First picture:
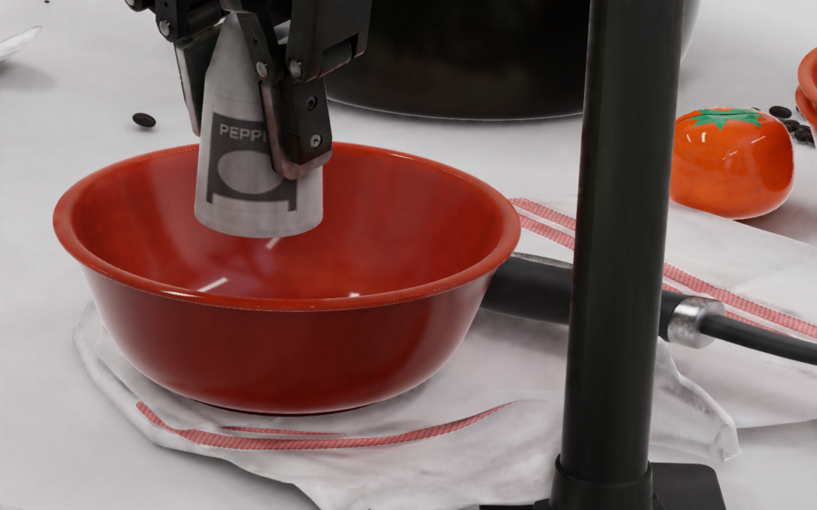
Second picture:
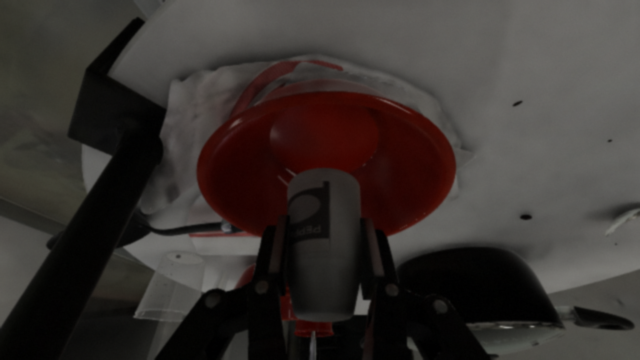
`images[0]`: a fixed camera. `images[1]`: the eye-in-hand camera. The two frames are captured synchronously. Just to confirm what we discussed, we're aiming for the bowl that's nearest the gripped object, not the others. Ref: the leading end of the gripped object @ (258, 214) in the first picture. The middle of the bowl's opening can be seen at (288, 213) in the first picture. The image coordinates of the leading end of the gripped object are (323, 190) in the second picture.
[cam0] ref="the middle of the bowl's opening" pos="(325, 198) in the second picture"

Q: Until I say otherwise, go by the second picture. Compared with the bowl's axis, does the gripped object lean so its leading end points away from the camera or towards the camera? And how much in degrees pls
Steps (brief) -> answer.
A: If it were straight, the gripped object would be seen about 55° from end-on
It's seen about 55° from end-on
Its back end leans 55 - 55 = 0°
Answer: 0 deg
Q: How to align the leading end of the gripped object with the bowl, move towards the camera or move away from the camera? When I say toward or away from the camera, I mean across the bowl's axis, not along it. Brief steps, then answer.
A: The second picture: leading end at (323, 190), bowl at (325, 198)
The first picture: leading end at (258, 214), bowl at (288, 213)
Let g be the gap along the axis, d the offset away from the second picture's camera, and s the offset to the right in the second picture
s ≈ -1.1 mm
In the second picture it looks -5.2 mm out along the axis: 0.83 g + 0.55 d = -5.2
In the first picture it looks -10.3 mm across the axis (right is positive): 0.72 d - 0.7 s = -10.3
Solving: g = 3.9 mm, d = -15.4 mm
Answer: away
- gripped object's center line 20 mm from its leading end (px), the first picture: (260, 160)
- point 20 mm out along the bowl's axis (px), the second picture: (326, 225)
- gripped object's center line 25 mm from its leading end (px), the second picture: (323, 226)
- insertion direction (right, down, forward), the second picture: [-0.01, -0.79, 0.61]
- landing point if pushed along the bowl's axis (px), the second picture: (323, 185)
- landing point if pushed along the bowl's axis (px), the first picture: (258, 225)
